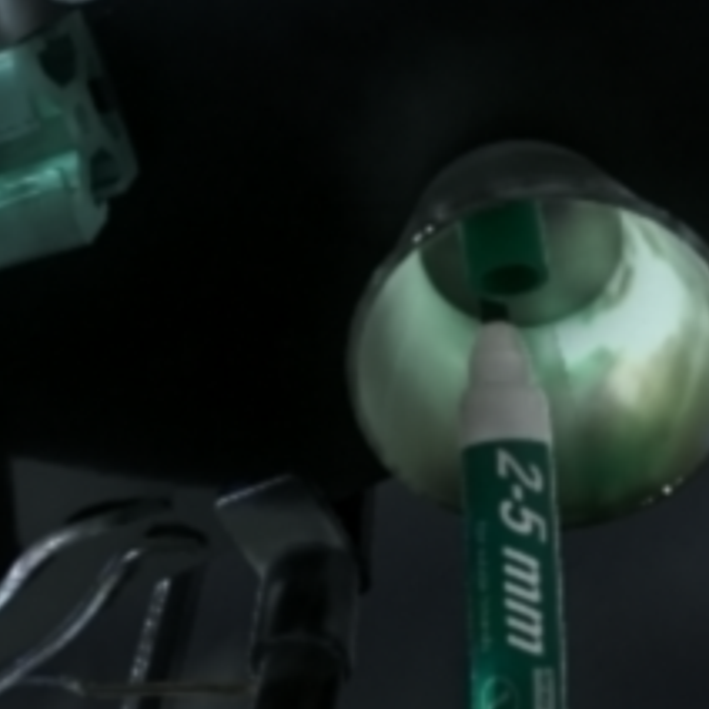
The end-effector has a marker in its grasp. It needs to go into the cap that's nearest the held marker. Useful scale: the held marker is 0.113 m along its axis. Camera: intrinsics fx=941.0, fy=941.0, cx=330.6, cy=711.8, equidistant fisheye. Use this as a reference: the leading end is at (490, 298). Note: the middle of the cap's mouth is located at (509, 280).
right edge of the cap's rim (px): (540, 276)
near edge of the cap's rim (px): (507, 264)
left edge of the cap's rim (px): (478, 284)
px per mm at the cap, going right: 5.1
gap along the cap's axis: 5.6 mm
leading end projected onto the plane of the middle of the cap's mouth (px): (485, 273)
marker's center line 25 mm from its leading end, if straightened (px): (509, 416)
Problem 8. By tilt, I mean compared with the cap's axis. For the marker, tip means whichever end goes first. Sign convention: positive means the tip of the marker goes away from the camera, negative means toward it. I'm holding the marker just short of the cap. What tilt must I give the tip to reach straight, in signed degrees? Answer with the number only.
5.1
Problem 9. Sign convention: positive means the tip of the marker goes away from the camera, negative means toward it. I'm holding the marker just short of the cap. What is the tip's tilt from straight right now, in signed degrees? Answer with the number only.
-5.1
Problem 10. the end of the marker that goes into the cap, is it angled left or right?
right
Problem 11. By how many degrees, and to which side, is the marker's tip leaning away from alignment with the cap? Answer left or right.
4.2 degrees, right
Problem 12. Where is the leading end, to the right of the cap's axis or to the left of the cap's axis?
left
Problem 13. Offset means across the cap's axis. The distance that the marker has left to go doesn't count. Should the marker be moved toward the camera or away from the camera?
away from the camera
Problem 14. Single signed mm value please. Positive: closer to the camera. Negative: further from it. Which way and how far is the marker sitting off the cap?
4.0
